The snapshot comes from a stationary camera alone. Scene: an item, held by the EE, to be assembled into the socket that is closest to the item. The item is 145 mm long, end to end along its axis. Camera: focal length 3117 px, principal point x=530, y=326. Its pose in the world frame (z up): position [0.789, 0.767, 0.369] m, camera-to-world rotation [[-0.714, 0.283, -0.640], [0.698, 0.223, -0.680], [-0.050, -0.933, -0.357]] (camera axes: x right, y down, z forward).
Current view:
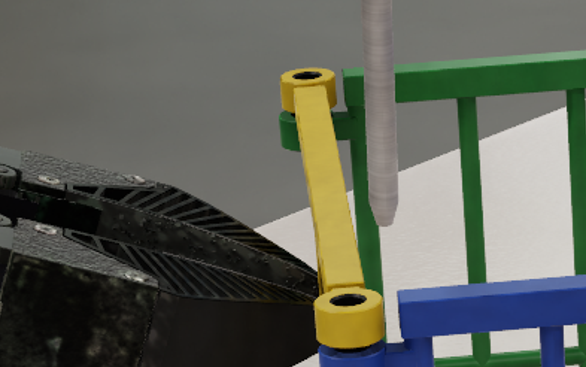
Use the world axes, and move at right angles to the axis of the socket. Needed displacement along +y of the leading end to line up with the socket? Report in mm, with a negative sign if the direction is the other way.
-5
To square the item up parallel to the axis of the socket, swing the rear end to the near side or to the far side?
Far side
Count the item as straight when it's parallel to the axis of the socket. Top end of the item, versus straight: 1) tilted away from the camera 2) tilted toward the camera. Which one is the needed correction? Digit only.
1
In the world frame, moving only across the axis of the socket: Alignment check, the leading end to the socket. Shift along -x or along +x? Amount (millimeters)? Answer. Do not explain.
7 mm +x
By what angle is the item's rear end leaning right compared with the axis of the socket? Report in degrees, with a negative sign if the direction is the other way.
1.5
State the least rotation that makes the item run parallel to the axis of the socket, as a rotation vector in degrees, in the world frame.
[10, -6, 0]
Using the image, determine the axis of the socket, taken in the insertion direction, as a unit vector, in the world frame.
[0.00, 0.00, -1.00]
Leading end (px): x=384, y=222
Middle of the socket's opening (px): x=348, y=299
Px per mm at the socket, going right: 4.9
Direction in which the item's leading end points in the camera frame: [0.01, 0.85, 0.53]
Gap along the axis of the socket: 16 mm
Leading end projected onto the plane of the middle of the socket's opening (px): x=389, y=296
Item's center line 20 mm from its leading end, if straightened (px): x=378, y=127
